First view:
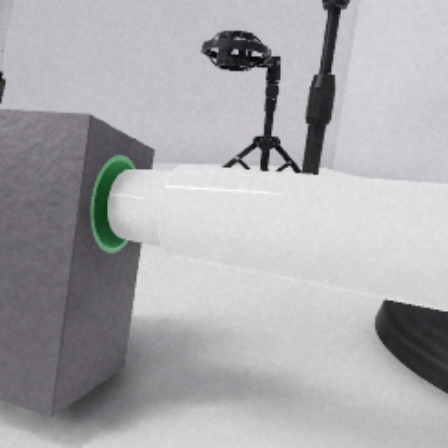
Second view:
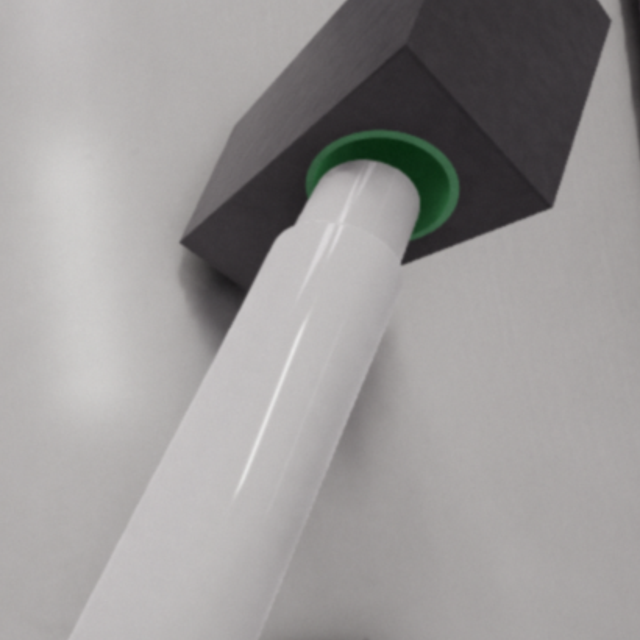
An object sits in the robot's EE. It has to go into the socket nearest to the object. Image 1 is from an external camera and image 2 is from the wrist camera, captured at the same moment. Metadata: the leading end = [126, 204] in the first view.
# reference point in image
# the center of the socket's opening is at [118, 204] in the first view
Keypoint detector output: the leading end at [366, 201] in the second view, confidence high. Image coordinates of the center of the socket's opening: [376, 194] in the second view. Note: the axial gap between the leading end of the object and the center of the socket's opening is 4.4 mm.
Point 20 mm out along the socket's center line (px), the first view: [168, 211]
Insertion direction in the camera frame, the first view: [-0.94, -0.15, 0.32]
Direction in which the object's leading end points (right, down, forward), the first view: [-0.92, -0.15, 0.37]
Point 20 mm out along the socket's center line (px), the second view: [350, 261]
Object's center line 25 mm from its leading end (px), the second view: [327, 284]
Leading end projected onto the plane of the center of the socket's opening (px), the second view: [372, 186]
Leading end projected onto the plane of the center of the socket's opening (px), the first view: [115, 202]
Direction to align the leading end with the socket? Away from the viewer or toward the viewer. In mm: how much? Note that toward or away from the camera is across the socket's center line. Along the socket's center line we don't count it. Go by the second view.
1.9 mm away
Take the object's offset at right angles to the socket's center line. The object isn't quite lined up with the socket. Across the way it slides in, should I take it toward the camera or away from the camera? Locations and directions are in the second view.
away
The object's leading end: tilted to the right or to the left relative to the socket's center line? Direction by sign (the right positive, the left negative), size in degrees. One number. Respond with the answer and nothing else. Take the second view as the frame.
2.6
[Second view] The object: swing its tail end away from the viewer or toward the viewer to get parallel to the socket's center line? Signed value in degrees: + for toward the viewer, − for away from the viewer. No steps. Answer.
-1.9
